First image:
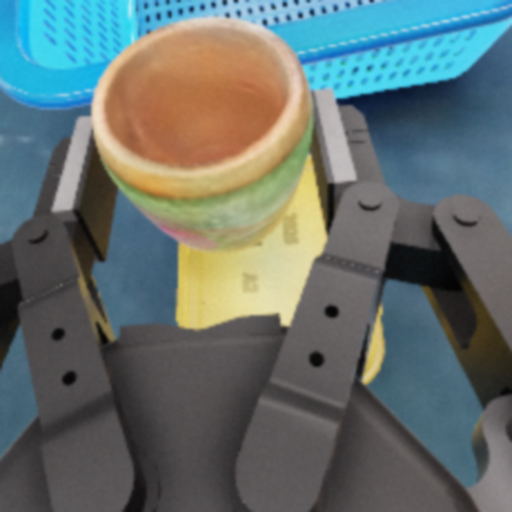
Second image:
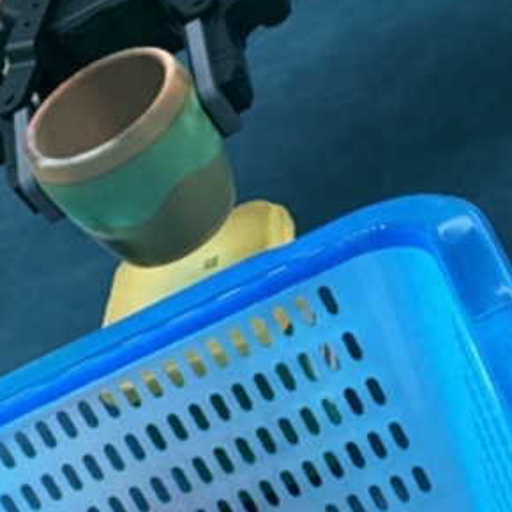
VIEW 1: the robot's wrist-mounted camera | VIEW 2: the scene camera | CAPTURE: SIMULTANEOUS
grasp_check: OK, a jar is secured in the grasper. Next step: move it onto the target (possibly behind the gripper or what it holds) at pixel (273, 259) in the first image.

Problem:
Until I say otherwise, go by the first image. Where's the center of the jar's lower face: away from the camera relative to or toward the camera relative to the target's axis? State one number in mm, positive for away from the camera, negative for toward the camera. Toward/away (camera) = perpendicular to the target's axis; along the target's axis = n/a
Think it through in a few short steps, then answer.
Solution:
The first image: leading end at (224, 194), target at (273, 259)
The second image: leading end at (177, 221), target at (185, 282)
Let g be the gap along the axis, d the offset away from the first image's camera, and s the offset to the right in the first image
s ≈ -10.3 mm
In the first image it looks 24.3 mm out along the axis: 0.29 g + 0.95 d + 0.08 s = 24.3
In the second image it looks 18.7 mm out along the axis: 0.9 g - 0.44 d + 0.05 s = 18.7
Solving: g = 29.8 mm, d = 17.3 mm
Answer: 17.3

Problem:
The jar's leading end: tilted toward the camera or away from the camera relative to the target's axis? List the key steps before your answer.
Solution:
Leading end at (224, 194)
50 mm back along its center line: (197, 93)
If it were straight, that would be at (196, 116)
The difference has a component of 22.7 px away from the camera
At about 3.2 px/mm, that's 22.7 / 3.2 = 7.1 mm
Its upper end leans asin(7.1 / 50) = 8° that way, so its leading end points toward the camera
Answer: toward
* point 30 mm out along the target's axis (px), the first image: (267, 232)
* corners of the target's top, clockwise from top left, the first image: (188, 165), (350, 153), (380, 379), (182, 383)
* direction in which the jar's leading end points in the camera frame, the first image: [0.14, 0.58, 0.80]
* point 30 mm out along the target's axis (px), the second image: (144, 216)
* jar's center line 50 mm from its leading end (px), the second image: (102, 110)
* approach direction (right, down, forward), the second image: [0.47, 0.76, 0.45]
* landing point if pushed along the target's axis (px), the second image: (218, 289)
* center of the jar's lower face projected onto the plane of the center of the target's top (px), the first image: (235, 225)

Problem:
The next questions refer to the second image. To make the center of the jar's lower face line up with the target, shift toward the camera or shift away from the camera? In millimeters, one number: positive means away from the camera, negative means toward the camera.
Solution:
18.2

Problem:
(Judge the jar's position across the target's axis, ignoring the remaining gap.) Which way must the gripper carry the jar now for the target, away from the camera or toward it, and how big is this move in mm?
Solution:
Away from the camera, 18.2 mm.

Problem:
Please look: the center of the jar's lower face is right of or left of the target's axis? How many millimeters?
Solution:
right, 8.5 mm

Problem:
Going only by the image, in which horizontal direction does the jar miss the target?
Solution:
Rightward
